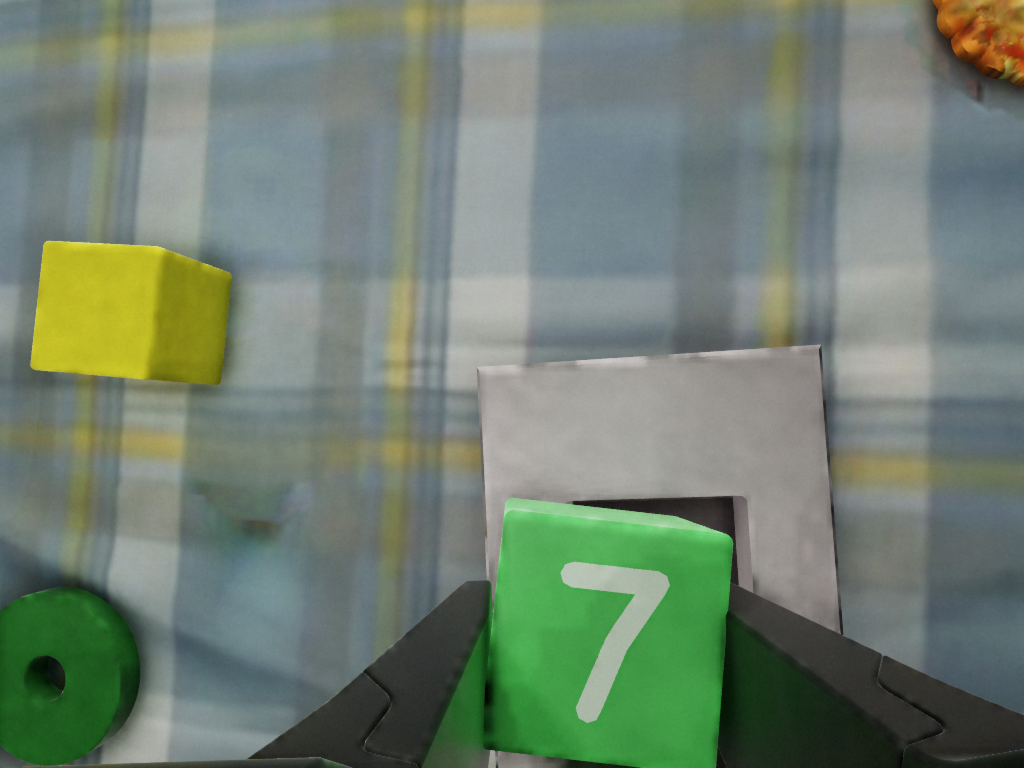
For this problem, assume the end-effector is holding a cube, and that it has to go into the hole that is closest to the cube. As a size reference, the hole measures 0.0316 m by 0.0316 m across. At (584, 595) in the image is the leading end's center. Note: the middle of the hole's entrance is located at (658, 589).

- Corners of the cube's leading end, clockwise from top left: (506, 496), (679, 516), (664, 697), (485, 676)
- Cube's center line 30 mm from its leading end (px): (609, 642)
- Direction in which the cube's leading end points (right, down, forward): [0.00, 0.10, 0.99]
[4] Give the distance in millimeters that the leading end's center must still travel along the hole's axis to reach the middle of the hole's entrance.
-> Can't tell exactly from nearly end-on: about 0 to 14 mm. A look from the side would settle it.
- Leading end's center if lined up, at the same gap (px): (659, 597)
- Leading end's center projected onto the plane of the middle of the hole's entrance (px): (586, 587)
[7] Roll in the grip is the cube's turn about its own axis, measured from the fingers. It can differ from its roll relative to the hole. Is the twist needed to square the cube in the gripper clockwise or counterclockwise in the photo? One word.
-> counterclockwise
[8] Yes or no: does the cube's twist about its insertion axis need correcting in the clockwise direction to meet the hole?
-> No
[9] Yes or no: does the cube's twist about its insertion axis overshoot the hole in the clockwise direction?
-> Yes
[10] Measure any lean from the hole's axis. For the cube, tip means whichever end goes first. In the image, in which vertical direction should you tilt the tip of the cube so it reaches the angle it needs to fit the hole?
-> Up
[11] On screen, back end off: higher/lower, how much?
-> Higher, 3.2°
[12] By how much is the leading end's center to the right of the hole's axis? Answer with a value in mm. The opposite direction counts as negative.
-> -12.6
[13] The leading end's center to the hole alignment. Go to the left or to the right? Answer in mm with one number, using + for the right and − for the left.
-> 12.6
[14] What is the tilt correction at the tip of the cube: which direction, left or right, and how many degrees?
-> Right, 9.9°
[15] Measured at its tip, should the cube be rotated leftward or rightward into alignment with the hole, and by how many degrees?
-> Rightward, 9.9°
